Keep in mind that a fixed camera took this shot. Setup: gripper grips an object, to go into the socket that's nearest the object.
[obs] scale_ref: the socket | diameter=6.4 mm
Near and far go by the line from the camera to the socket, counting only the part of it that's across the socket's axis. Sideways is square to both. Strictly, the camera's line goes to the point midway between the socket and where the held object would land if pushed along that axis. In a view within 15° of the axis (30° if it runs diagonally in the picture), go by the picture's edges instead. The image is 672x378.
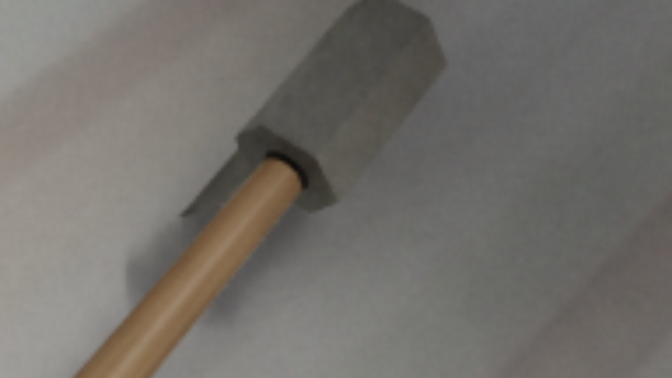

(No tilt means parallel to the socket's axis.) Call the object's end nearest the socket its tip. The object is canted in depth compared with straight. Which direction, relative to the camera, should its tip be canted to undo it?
Toward the camera
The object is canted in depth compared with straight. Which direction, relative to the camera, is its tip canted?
Away from the camera
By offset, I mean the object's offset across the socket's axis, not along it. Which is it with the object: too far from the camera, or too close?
Too close to the camera, 2 mm.
